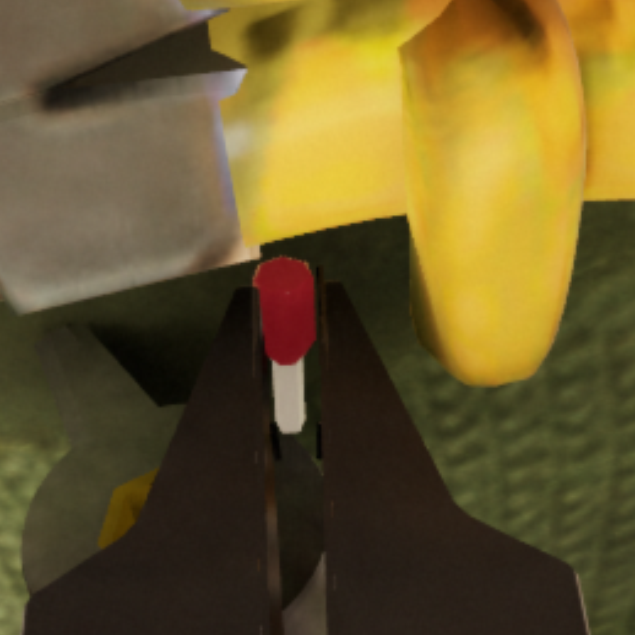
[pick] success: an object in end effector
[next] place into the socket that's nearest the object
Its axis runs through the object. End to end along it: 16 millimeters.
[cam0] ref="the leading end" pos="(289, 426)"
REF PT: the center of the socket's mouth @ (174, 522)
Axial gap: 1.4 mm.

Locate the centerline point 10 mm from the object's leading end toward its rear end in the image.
(284, 332)

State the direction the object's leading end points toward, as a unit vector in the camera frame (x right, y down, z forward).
[0.06, 0.65, 0.75]

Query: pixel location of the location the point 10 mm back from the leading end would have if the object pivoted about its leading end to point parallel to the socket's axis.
(275, 338)

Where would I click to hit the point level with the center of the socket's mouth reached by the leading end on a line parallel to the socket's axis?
(291, 437)

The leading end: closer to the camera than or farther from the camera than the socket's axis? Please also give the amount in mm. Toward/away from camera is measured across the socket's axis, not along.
5.6 mm farther

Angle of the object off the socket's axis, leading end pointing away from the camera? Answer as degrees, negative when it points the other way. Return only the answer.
-2.6

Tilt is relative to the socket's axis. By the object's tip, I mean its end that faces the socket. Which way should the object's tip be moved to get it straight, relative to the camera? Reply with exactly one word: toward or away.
away

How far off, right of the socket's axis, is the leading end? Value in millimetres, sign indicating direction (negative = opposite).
10.4

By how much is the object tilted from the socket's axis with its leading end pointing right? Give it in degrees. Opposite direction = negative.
-4.6

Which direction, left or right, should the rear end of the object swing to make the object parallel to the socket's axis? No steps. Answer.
Left
